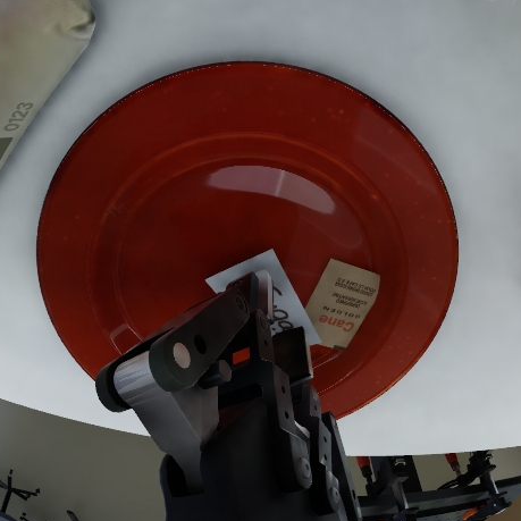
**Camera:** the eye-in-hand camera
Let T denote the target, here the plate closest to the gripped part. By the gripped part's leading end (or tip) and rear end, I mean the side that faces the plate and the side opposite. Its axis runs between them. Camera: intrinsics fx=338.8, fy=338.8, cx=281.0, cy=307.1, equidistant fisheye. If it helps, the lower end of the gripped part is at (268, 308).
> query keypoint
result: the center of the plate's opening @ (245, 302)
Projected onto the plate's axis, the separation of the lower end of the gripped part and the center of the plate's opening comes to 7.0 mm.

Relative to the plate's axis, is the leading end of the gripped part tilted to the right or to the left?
right
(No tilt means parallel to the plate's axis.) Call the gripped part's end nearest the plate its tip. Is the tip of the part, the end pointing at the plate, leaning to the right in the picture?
Yes
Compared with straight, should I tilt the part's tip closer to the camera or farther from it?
Farther from the camera.
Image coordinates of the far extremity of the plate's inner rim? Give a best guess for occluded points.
(253, 427)
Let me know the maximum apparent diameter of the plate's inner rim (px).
403
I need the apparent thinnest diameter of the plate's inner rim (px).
356
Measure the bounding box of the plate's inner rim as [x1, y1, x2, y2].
[46, 67, 449, 426]
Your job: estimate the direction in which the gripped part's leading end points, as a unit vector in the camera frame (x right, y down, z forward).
[0.16, -0.64, 0.75]
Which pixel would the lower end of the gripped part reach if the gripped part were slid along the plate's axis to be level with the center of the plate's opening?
(267, 301)
